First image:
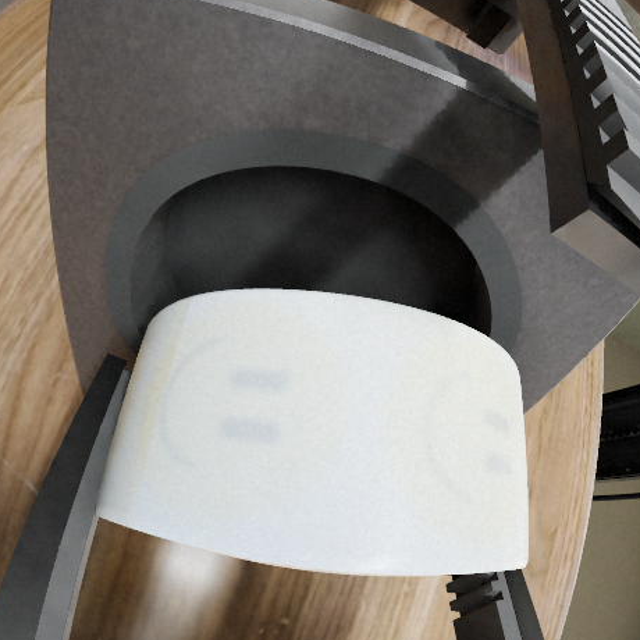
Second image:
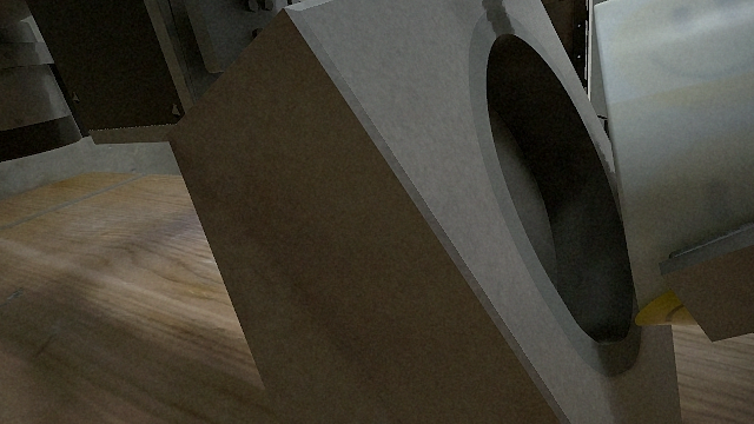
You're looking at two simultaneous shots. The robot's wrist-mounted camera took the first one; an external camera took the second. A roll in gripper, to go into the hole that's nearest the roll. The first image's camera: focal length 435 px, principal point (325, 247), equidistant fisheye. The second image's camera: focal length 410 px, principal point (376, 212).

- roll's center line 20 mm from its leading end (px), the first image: (309, 501)

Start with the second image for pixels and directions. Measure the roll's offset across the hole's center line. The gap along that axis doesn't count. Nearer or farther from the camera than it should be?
farther

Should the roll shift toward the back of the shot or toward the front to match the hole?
Toward the front
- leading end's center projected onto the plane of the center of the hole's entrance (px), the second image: (580, 179)
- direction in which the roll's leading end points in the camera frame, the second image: [-0.85, 0.12, 0.52]
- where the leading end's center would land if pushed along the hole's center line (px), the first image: (329, 359)
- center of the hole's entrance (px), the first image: (298, 336)

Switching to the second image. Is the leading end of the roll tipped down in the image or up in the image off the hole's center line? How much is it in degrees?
11° up

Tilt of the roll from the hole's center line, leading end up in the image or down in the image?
up

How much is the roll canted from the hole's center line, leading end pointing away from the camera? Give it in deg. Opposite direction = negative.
-9

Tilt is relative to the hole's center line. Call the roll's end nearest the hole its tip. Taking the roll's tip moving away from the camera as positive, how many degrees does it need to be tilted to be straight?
9°
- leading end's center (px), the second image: (614, 167)
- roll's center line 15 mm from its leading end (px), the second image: (701, 154)
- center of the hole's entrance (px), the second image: (570, 180)
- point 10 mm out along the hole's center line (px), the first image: (289, 381)
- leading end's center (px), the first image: (325, 390)
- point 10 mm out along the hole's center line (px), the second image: (621, 163)

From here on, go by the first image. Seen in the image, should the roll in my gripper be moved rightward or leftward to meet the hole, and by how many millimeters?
Leftward, 6.3 mm
